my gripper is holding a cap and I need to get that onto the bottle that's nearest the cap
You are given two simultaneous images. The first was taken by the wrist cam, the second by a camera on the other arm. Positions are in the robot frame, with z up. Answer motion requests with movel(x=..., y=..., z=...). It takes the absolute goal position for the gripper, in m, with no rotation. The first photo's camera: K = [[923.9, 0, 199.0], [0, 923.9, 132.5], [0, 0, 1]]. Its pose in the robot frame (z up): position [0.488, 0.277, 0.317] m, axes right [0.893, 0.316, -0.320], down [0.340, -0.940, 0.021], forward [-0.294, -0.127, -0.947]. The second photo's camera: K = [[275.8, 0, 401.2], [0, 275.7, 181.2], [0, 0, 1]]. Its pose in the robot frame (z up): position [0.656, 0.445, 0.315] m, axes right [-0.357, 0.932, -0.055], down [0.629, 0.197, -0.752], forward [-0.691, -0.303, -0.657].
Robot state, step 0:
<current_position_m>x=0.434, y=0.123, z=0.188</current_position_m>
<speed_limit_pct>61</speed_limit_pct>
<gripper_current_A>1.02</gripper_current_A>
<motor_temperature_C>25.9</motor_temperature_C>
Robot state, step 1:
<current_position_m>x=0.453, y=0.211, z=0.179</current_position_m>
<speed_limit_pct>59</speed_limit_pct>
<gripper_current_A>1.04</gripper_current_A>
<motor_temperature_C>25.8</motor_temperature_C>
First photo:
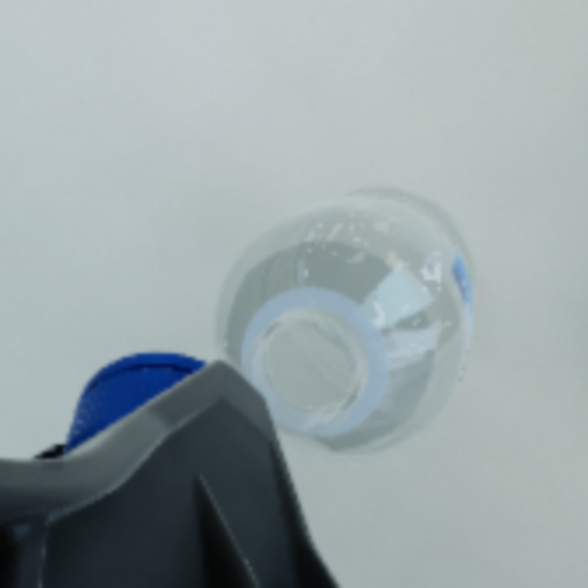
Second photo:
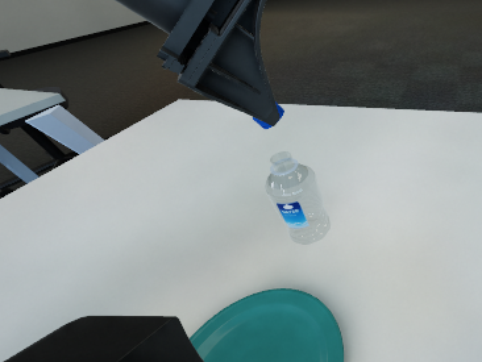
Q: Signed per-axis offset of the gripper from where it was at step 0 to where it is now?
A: x=0.019, y=0.088, z=-0.009
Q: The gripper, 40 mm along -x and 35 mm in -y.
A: movel(x=0.413, y=0.176, z=0.179)
